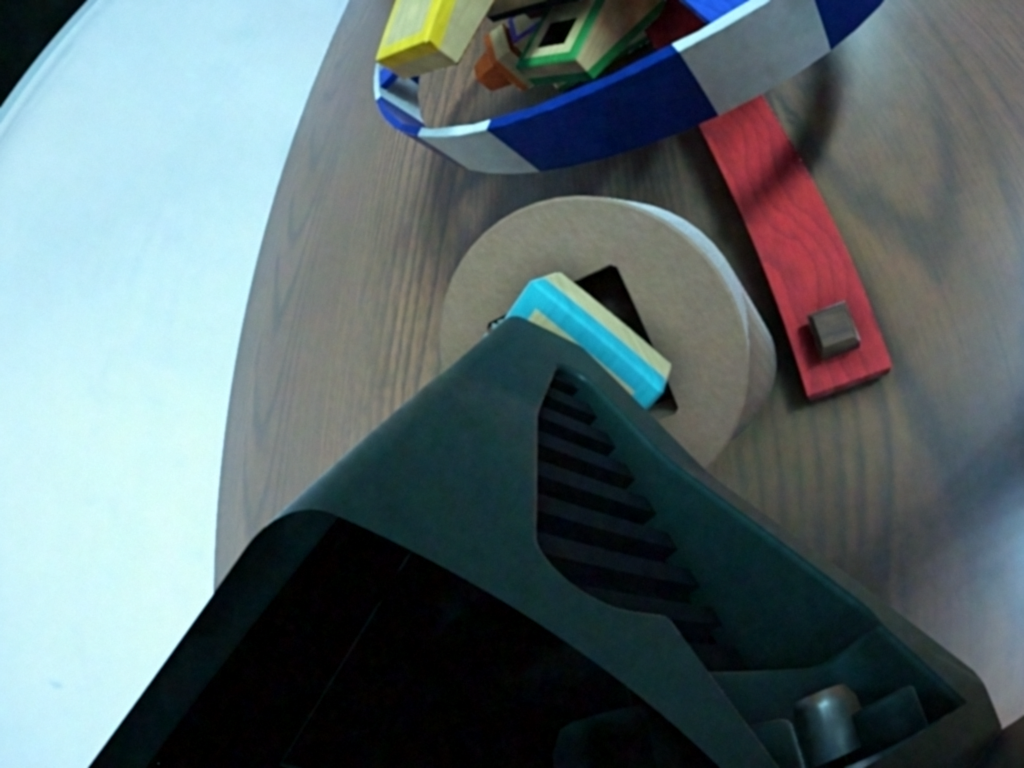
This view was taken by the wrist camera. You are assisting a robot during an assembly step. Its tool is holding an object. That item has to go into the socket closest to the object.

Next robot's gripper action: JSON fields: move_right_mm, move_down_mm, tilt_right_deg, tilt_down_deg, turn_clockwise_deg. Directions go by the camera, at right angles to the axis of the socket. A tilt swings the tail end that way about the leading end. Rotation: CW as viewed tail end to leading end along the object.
{"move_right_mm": 0.1, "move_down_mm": 0.1, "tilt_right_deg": -2, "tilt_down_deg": 0, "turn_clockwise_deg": 27}
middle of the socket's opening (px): (578,366)
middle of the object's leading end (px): (573,370)
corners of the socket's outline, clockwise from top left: (484,324), (614,262), (680,412), (546,454)
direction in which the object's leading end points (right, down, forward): [0.40, -0.31, 0.86]
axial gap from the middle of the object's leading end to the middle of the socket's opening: 3.6 mm
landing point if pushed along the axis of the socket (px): (578,365)
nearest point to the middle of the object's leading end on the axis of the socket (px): (573,370)
